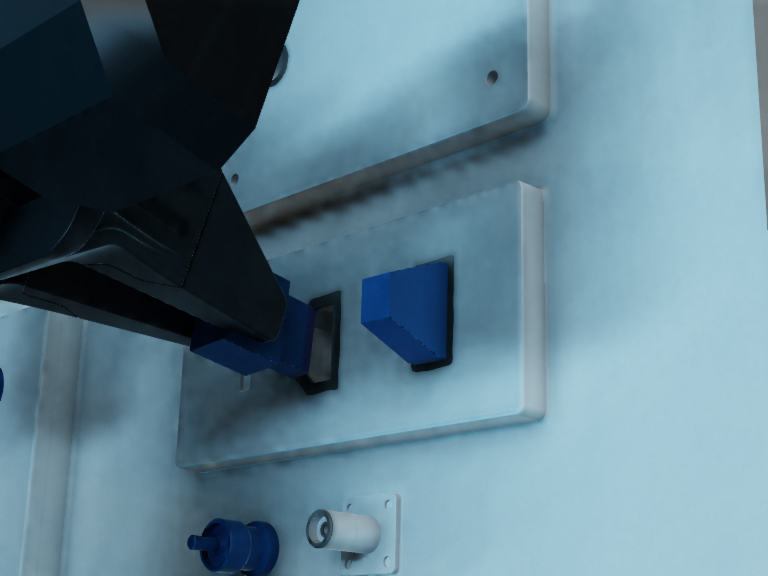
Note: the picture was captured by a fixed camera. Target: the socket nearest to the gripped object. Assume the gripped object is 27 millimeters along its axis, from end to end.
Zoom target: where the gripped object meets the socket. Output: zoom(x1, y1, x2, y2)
zoom(230, 240, 400, 410)
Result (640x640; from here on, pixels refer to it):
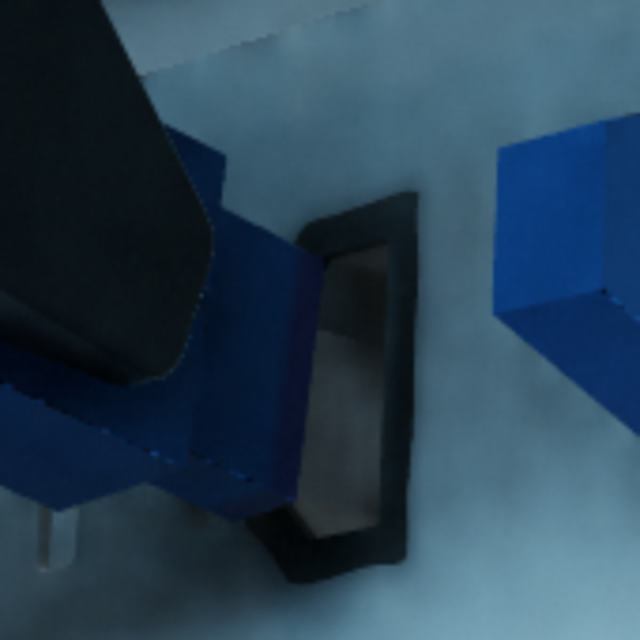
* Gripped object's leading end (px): (268, 394)
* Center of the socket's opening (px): (330, 392)
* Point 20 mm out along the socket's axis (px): (82, 328)
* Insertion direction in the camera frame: [0.71, 0.22, 0.67]
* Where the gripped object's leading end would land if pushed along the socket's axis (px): (325, 408)
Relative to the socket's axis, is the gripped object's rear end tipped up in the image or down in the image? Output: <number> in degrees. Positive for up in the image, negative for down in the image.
9
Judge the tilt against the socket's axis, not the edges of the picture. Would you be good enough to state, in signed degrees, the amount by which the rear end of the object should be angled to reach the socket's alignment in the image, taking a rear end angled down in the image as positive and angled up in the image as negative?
+9°
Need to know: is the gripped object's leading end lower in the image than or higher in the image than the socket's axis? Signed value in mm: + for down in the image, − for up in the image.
1.0
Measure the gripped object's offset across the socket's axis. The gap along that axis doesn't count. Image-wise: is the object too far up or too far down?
Too far down
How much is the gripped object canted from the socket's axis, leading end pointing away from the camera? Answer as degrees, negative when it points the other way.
-3
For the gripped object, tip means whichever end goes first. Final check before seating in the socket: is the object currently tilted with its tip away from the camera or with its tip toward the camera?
It is tilted with its tip 3° toward the camera.
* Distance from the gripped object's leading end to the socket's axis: 1.0 mm
